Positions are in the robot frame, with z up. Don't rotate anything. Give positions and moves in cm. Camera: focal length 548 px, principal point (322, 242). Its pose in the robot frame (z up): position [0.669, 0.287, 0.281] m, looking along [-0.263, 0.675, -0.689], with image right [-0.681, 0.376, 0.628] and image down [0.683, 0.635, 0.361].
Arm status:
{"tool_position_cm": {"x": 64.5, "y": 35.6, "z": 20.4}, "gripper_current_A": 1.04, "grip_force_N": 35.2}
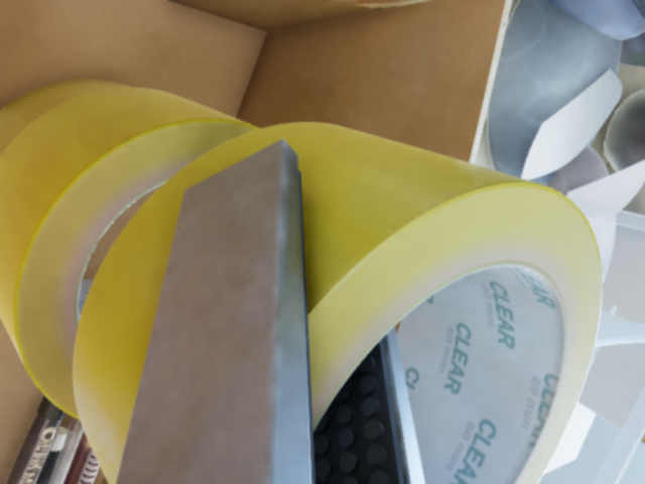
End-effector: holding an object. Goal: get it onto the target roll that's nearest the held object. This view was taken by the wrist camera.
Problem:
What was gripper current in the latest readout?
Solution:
1.04 A

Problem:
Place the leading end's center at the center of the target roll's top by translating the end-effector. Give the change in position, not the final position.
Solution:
{"x": 0.7, "y": 0.7, "z": -4.9}

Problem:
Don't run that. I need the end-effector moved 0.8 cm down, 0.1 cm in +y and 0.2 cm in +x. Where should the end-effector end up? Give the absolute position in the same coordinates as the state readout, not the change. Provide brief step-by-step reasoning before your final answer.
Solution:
Now at {"x": 64.5, "y": 35.6, "z": 20.4}
Move by {"x": 0.2, "y": 0.1, "z": -0.8}
x: 64.5 + 0.2 = 64.7
y: 35.6 + 0.1 = 35.7
z: 20.4 - 0.8 = 19.6
=> {"x": 64.7, "y": 35.7, "z": 19.6}
